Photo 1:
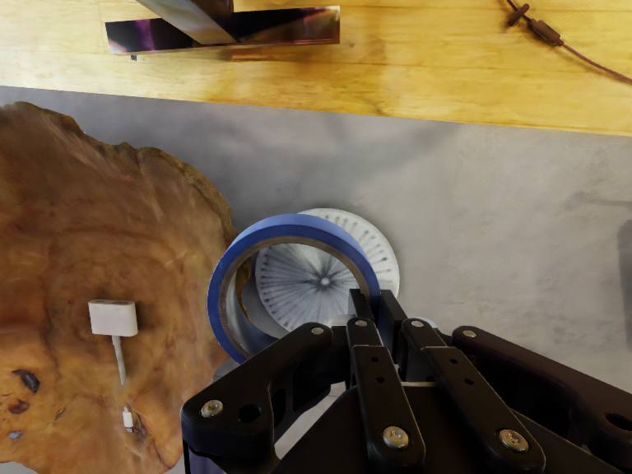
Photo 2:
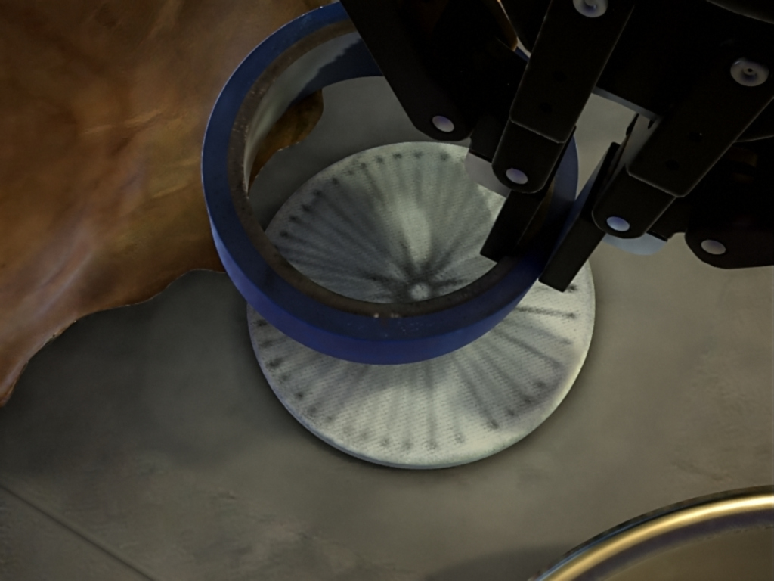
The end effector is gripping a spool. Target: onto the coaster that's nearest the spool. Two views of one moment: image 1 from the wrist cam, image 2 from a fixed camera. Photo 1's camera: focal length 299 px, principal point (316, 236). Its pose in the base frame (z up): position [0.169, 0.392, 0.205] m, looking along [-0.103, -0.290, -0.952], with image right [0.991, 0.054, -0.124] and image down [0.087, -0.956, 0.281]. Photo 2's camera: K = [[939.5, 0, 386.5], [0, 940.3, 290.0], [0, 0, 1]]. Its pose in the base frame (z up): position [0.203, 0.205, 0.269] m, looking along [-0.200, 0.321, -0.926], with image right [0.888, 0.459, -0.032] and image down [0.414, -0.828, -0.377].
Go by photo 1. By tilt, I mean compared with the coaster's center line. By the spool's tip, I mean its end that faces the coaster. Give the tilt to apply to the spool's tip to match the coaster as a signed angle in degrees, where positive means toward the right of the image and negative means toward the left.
+7°

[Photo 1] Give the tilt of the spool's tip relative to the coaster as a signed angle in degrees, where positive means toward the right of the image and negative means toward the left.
-7°

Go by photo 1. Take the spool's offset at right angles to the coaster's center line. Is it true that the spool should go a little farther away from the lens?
Yes

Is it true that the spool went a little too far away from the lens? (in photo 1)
No

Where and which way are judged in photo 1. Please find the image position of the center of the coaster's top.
(325, 281)

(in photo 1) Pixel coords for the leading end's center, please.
(296, 289)

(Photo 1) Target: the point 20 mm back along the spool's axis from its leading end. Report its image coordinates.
(294, 306)

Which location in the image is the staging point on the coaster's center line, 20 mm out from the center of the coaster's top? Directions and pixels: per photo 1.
(322, 294)

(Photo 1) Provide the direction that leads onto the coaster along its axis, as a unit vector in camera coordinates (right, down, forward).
[0.12, -0.28, 0.95]

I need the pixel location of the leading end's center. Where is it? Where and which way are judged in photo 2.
(384, 196)

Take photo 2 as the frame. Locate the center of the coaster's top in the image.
(419, 291)

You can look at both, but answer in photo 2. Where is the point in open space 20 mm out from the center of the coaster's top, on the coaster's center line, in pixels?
(419, 264)

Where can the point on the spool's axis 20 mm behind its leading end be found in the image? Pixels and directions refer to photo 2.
(390, 164)

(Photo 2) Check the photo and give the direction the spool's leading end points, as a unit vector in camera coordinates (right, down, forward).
[-0.08, 0.31, 0.95]

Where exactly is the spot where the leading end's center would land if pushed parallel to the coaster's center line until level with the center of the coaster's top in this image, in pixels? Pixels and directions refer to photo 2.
(388, 248)

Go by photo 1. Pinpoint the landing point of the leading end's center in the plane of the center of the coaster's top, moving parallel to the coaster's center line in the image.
(304, 268)

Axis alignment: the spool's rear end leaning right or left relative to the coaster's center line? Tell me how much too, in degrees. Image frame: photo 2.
Right, 6 degrees

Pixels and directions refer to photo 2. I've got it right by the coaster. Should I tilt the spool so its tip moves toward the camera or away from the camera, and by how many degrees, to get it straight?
Tip toward the camera, 4°
